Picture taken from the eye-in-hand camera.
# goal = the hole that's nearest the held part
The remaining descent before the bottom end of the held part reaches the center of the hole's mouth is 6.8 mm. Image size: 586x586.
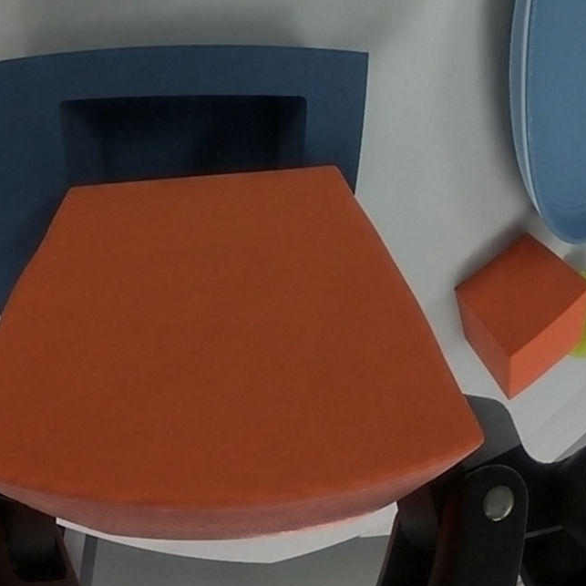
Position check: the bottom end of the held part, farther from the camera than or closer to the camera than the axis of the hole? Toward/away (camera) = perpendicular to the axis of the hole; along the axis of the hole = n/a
farther

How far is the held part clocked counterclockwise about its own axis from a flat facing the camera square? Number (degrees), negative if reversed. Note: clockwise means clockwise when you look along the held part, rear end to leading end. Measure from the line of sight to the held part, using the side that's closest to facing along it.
4.1

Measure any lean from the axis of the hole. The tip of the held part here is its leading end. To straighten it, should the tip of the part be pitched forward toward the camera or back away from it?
The tip should be pitched back away from the camera.

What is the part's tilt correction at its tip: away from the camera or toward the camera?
The tip needs 9.5° away from the camera.

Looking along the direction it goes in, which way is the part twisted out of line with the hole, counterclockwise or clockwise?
It's twisted 4.7° counterclockwise out of line.

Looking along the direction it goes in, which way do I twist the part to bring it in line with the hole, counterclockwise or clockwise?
Twist it 4.7° clockwise.

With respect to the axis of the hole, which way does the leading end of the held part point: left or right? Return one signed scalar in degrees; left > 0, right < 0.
1.1

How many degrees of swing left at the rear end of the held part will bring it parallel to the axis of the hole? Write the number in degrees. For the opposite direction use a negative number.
1.1

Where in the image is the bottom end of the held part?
(213, 278)

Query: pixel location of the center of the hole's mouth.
(183, 218)

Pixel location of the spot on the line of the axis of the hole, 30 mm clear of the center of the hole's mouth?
(174, 290)

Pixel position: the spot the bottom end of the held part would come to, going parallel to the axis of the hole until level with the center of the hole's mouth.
(212, 264)
